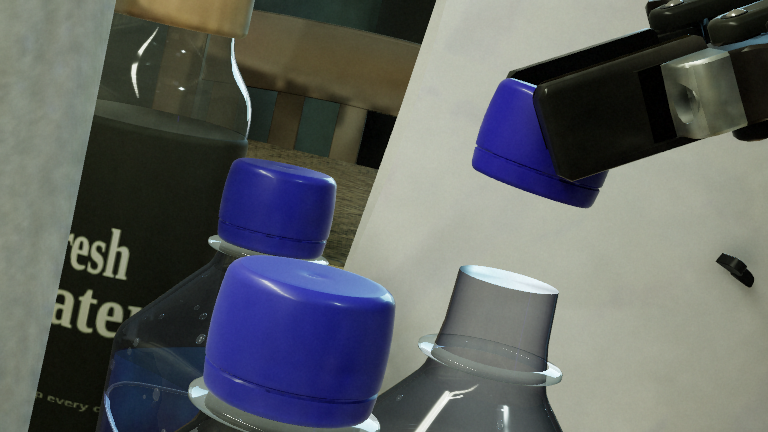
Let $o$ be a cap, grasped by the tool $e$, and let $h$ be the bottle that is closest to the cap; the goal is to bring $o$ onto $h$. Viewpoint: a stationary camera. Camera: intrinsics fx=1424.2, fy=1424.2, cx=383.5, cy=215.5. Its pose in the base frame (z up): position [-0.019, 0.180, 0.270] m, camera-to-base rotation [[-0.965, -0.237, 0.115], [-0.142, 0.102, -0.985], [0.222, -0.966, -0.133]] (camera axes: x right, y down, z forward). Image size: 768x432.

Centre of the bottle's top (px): (509, 279)
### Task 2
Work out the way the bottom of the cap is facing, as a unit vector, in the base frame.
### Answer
[0.10, 0.01, -0.99]
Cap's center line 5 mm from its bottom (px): (537, 166)
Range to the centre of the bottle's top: 32.0 cm
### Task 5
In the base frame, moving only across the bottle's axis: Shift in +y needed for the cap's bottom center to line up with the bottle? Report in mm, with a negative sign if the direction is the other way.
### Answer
8.1
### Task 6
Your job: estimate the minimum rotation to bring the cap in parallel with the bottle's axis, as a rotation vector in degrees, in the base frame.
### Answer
[0, 6, 0]
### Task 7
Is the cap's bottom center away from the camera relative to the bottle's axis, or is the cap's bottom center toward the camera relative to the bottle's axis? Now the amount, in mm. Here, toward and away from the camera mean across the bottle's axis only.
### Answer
Away, 8.2 mm
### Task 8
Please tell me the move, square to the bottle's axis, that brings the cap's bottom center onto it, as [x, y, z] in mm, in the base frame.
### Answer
[-0.4, 8.1, 0.0]
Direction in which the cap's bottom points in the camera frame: [-0.32, 0.94, 0.14]
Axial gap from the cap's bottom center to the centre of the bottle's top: 20.4 mm
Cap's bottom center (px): (530, 187)
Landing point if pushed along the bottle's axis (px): (509, 273)
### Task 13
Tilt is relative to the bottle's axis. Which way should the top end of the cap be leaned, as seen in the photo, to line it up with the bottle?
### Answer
Left
